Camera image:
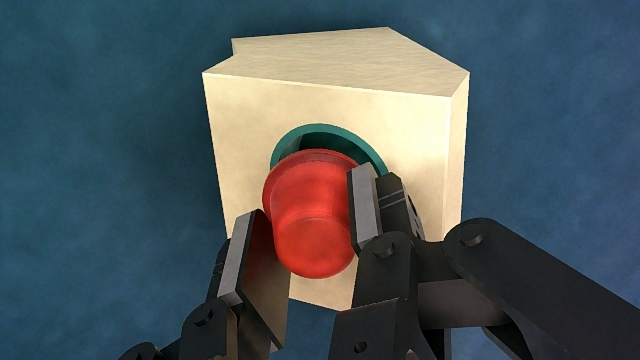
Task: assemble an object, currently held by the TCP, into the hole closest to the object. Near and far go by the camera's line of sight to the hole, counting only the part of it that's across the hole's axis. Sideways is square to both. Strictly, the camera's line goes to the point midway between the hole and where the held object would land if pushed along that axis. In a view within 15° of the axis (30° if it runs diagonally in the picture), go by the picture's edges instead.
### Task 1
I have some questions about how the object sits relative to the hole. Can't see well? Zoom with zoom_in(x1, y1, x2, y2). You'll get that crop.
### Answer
zoom_in(190, 70, 440, 320)
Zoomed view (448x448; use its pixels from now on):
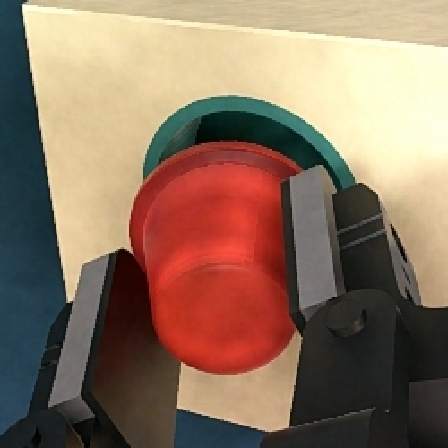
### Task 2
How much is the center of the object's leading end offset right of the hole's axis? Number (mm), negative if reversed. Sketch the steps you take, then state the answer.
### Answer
Leading end at (229, 228), hole at (250, 209)
Gap along the axis ≈ 8.2 mm
Pushed straight in, it lands at (249, 206)
Its miss has a component of 2.9 px left
Scale that way ≈ 5.68 px/mm
Offset = 2.9 / 5.68 = 0.5 mm
So: -0.5
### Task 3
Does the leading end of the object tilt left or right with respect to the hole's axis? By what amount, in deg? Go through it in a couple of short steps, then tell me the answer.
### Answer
Leading end at (229, 228)
20 mm back along its center line: (225, 296)
If it were straight, that would be at (174, 289)
The difference has a component of 43.1 px right
At about 6.47 px/mm, that's 43.1 / 6.47 = 6.7 mm
Its back end leans asin(6.7 / 20) = 20° that way, so its leading end points left
So: 20 degrees left
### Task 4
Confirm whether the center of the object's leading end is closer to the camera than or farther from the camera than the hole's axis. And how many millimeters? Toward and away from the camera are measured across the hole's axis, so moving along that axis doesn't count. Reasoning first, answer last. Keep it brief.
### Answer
Leading end at (229, 228), hole at (250, 209)
Gap along the axis ≈ 8.2 mm
Pushed straight in, it lands at (249, 206)
Its miss has a component of 1.6 px closer to the camera
Scale that way ≈ 4.49 px/mm
Offset = 1.6 / 4.49 = 0.4 mm
So: 0.4 mm closer
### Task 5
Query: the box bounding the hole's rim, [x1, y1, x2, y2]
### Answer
[156, 110, 351, 300]
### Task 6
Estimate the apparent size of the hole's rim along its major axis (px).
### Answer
214
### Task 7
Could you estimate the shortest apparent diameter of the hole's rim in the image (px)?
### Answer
169
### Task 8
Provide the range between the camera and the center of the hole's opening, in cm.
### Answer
19.0 cm
